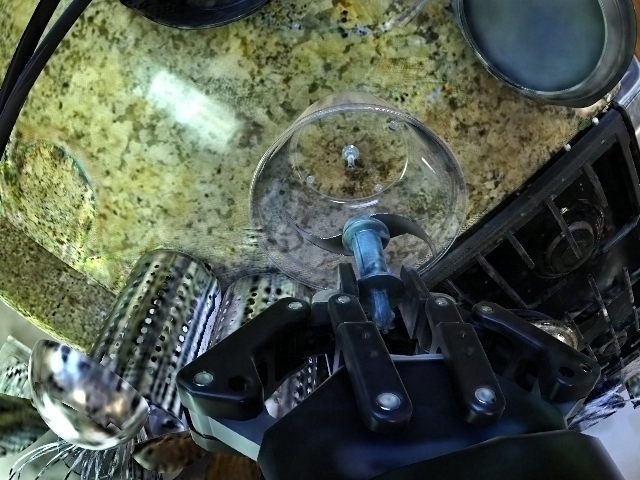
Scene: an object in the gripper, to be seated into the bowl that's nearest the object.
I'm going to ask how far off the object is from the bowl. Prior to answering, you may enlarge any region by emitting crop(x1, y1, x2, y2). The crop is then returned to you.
crop(230, 40, 590, 400)
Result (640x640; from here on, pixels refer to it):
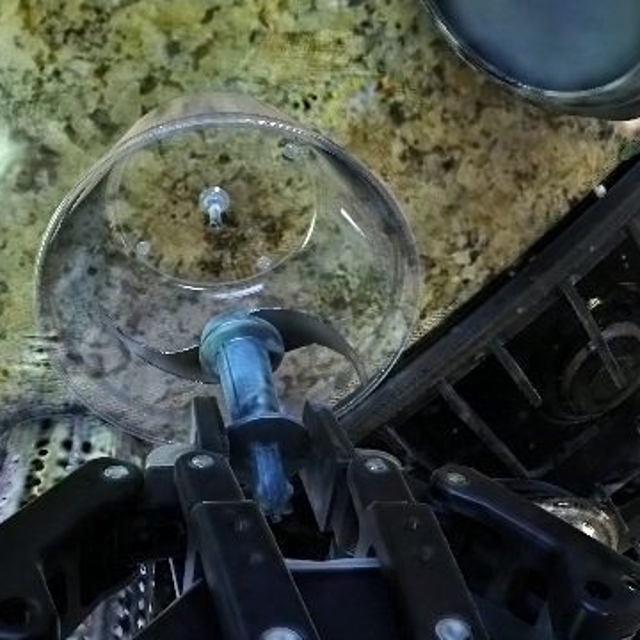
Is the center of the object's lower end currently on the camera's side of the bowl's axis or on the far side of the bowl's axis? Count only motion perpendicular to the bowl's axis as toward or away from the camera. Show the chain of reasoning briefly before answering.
Leading end at (239, 337), bowl at (229, 313)
Gap along the axis ≈ 2.2 mm
Pushed straight in, it lands at (238, 334)
Its miss has a component of 22.2 px away from the camera
Scale that way ≈ 2.36 px/mm
Offset = 22.2 / 2.36 = 9.4 mm
So: Far side
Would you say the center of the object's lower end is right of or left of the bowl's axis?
Right
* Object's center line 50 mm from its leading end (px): (255, 439)
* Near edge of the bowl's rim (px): (198, 128)
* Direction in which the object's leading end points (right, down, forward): [0.01, -0.60, 0.80]
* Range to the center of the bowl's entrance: 20.1 cm
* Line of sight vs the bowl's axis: 34°
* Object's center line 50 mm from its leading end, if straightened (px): (253, 441)
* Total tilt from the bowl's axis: 1°
